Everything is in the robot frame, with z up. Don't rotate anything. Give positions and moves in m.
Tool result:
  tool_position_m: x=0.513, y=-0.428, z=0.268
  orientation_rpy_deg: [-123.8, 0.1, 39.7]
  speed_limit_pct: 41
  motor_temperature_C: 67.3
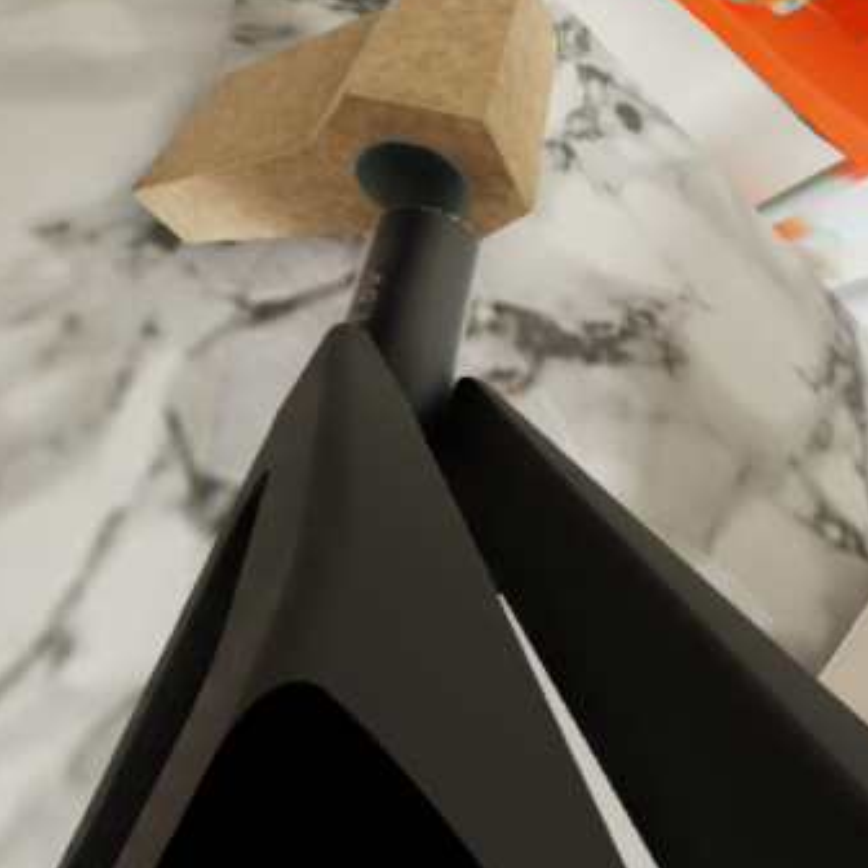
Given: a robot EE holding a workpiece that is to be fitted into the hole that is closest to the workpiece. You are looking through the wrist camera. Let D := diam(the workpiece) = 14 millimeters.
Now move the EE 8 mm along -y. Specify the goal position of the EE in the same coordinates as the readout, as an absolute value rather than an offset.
x=0.513, y=-0.436, z=0.268
